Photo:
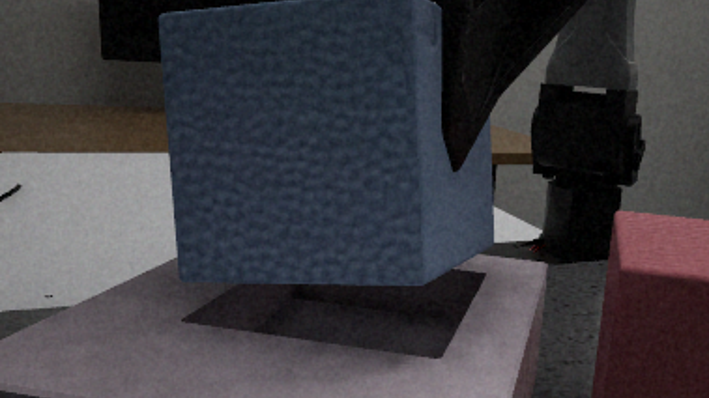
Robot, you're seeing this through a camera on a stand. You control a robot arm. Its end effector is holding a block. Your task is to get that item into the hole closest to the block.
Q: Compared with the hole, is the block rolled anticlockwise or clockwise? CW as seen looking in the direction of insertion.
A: Clockwise

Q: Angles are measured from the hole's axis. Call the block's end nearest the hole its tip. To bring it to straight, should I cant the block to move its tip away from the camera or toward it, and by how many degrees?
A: Tip away from the camera, 9.4°

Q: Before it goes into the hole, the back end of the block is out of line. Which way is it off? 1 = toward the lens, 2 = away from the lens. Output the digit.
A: 2

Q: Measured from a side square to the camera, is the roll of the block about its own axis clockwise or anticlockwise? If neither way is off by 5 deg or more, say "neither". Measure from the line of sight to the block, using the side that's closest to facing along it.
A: Clockwise

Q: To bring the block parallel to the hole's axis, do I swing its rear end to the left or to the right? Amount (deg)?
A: Right, 4.9 deg

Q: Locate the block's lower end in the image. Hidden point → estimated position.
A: [355, 262]

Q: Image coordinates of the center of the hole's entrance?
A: [354, 294]

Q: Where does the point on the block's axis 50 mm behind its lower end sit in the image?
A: [343, 49]

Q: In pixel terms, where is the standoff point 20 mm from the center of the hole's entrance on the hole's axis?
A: [356, 213]

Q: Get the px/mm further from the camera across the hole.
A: 1.4

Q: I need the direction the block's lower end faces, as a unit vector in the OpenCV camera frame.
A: [0.04, 0.99, 0.10]

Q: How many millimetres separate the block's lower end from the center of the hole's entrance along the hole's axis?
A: 7.9 mm

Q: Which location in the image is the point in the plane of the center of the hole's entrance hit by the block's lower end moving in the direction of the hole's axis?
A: [353, 294]

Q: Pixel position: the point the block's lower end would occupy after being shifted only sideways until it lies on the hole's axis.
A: [355, 262]
